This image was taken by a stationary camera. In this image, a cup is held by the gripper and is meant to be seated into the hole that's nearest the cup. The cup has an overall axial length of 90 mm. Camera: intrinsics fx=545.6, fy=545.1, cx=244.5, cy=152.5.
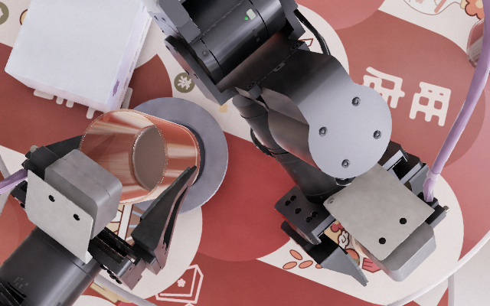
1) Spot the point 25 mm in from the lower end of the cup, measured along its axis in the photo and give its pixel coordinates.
(155,158)

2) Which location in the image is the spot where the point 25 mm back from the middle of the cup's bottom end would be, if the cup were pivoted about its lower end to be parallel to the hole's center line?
(163,156)

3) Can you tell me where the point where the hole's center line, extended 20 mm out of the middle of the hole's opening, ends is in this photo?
(167,153)

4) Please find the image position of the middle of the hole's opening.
(168,155)

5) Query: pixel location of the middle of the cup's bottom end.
(166,158)

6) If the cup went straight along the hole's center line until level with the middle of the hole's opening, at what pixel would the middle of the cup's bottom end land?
(167,160)

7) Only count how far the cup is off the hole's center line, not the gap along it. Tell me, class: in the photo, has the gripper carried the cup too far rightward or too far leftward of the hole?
It has carried it too far leftward.

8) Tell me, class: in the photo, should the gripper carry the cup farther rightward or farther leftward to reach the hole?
It should carry it farther rightward.

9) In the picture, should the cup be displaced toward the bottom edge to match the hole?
No

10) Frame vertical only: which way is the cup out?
Toward the bottom

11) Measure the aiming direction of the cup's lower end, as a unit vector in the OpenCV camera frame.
[0.21, 0.03, 0.98]

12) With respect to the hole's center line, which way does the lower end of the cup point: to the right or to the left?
Right

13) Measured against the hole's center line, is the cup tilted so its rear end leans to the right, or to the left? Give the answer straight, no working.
Left

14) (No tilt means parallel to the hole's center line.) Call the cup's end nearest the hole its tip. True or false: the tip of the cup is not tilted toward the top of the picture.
False

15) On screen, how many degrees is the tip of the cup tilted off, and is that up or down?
4°, up
